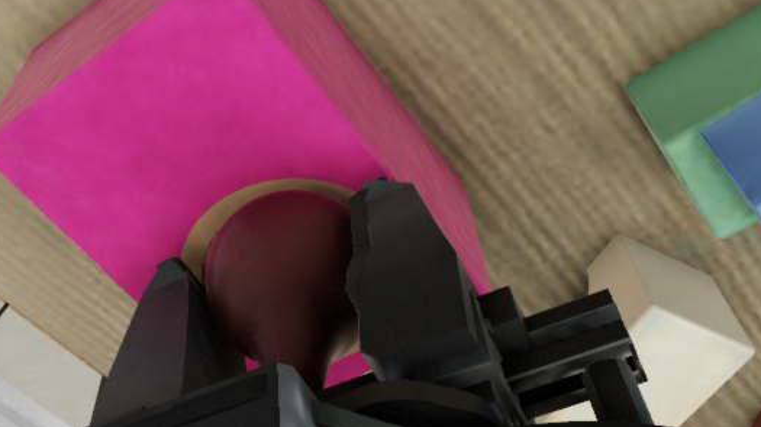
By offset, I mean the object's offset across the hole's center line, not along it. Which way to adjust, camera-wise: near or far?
Far.
